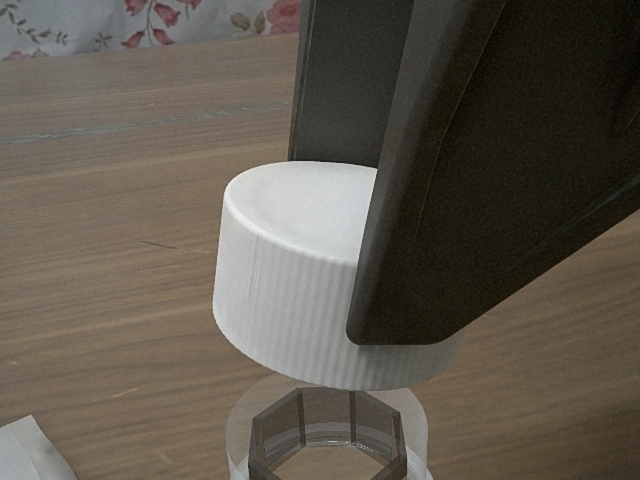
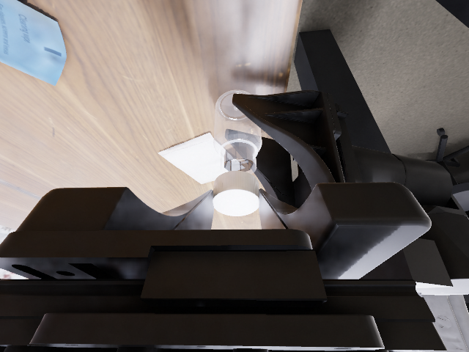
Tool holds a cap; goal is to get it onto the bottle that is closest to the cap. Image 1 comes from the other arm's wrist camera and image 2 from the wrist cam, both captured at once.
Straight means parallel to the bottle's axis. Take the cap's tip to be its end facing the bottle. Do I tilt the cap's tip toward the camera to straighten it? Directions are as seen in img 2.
Yes.
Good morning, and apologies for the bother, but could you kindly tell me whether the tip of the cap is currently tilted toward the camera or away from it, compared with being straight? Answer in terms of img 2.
Away
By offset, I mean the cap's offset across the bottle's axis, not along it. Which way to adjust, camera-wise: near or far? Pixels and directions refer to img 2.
Far.
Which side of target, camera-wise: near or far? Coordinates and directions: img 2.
Near.
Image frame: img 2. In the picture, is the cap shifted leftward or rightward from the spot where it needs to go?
It's shifted leftward.
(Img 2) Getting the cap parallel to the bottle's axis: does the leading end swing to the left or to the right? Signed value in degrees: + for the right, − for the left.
-1
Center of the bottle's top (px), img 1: (326, 436)
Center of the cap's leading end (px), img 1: (337, 315)
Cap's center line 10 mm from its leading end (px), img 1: (348, 255)
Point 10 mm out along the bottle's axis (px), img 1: (324, 386)
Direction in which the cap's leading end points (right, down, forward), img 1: [-0.15, 0.90, 0.41]
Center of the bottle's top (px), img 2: (238, 166)
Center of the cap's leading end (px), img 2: (236, 185)
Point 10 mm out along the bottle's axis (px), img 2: (238, 175)
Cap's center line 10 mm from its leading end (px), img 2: (236, 195)
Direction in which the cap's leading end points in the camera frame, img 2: [0.01, -0.75, 0.66]
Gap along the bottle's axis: 21.2 mm
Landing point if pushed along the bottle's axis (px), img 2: (235, 164)
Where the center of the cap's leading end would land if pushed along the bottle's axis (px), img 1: (341, 423)
